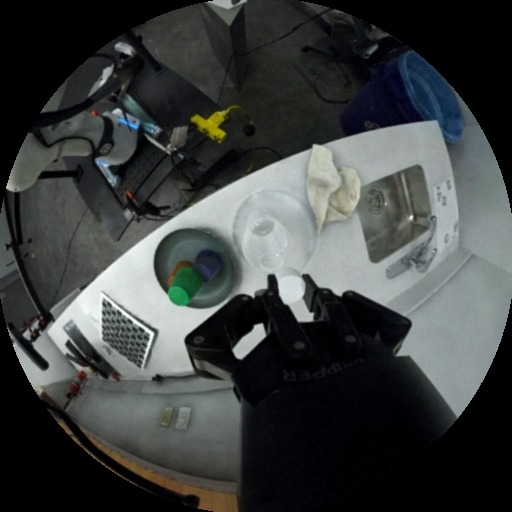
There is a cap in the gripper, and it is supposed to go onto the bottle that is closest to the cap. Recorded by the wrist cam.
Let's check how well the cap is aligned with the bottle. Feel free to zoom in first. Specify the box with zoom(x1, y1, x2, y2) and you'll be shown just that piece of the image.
zoom(220, 200, 320, 300)
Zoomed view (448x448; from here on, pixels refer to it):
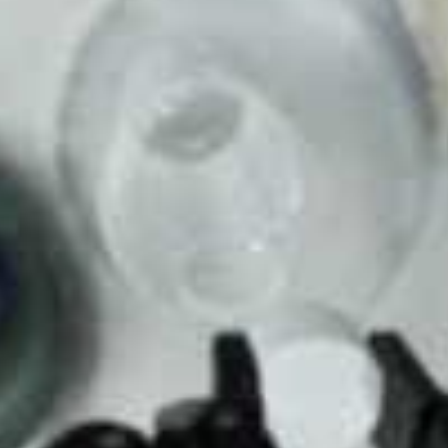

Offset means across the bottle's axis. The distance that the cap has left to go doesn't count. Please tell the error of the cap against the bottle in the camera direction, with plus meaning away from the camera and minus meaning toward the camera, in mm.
+14 mm

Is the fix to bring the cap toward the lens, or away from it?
Toward the lens, 14 mm.

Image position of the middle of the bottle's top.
(226, 259)

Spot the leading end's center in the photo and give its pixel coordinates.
(301, 362)

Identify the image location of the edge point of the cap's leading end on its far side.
(316, 416)

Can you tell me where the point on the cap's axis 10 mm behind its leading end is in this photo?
(308, 385)

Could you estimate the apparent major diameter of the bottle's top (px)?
127

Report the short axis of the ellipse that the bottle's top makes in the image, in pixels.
118

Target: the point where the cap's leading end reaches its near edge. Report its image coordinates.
(283, 305)

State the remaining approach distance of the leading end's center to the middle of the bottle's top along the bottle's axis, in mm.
Can't tell exactly from this far: probably 26 to 48 mm. A closer look would settle it.

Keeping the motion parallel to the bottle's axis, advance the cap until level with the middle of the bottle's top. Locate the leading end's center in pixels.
(275, 294)

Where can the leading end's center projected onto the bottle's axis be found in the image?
(242, 323)
